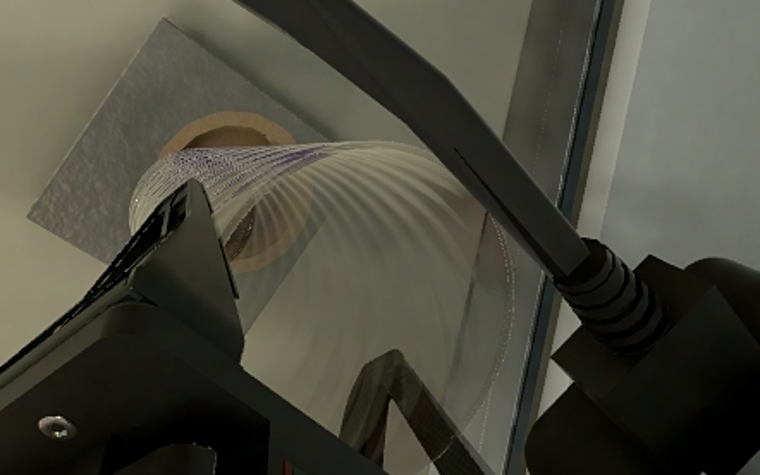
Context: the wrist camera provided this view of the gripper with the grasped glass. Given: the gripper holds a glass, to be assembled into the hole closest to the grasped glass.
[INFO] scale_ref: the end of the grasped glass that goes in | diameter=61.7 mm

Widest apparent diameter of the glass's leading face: 131 px
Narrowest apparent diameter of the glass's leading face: 123 px

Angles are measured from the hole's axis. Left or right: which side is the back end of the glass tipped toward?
Right
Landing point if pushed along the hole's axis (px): x=192, y=209
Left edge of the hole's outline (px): x=163, y=197
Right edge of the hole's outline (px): x=299, y=191

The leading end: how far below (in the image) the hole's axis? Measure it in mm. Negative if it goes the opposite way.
6.0

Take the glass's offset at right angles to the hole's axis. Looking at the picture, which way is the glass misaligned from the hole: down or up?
Down
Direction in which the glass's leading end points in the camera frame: [-0.37, -0.12, 0.92]

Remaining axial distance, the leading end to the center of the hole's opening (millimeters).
Hard to tell at this size: roughly 0 to 24 mm. A closer look would settle it.
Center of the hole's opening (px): x=232, y=194
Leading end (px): x=193, y=213

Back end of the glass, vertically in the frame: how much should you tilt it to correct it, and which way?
2°, down

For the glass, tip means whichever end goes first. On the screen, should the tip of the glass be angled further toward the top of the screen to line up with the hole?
Yes
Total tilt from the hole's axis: 9°
